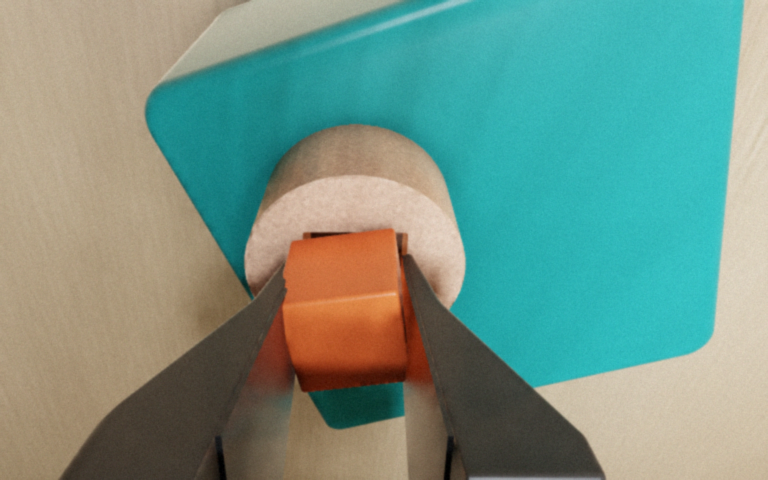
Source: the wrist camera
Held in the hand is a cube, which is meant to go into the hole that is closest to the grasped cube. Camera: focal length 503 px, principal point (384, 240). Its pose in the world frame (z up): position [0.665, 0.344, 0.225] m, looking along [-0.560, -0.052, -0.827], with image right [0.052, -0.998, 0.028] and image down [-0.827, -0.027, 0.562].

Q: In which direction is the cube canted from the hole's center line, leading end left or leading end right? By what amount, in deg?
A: 1° right
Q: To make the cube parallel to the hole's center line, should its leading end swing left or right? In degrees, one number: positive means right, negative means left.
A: -1
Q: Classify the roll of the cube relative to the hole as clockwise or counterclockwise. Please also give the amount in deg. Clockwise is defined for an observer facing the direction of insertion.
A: 9° counterclockwise
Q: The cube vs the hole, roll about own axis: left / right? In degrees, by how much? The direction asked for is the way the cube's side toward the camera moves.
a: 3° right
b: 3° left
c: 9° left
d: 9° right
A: c
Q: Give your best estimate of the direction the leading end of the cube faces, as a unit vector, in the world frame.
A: [-0.04, -0.01, -1.00]
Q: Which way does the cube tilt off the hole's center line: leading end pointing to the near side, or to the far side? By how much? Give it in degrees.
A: 2° to the far side
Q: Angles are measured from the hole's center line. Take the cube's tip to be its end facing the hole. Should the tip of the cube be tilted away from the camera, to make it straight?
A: No
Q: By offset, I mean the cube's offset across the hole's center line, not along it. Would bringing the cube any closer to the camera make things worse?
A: Yes
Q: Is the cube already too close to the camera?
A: Yes
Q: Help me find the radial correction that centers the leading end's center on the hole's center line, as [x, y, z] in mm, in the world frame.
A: [-1.5, -1.3, 0.0]
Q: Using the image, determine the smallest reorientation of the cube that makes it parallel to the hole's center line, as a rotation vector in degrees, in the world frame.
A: [1, -2, 0]
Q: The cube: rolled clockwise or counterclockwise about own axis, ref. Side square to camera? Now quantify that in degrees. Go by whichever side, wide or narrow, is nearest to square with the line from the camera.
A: 13° counterclockwise
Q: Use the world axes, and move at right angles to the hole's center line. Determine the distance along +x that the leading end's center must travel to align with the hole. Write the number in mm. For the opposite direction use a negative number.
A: -1.5
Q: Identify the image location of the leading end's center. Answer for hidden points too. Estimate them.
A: (351, 275)
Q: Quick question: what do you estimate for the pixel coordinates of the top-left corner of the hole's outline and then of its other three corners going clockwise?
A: (302, 232), (408, 232), (403, 312), (308, 312)
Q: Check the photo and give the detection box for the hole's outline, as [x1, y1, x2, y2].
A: [302, 232, 408, 312]
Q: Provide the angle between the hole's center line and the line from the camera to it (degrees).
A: 38
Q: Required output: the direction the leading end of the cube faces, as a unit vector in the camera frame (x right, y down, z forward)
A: [-0.01, -0.53, 0.85]
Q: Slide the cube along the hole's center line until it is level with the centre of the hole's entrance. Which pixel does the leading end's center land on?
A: (351, 270)
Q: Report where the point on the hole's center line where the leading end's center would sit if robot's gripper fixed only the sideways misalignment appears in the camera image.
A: (355, 280)
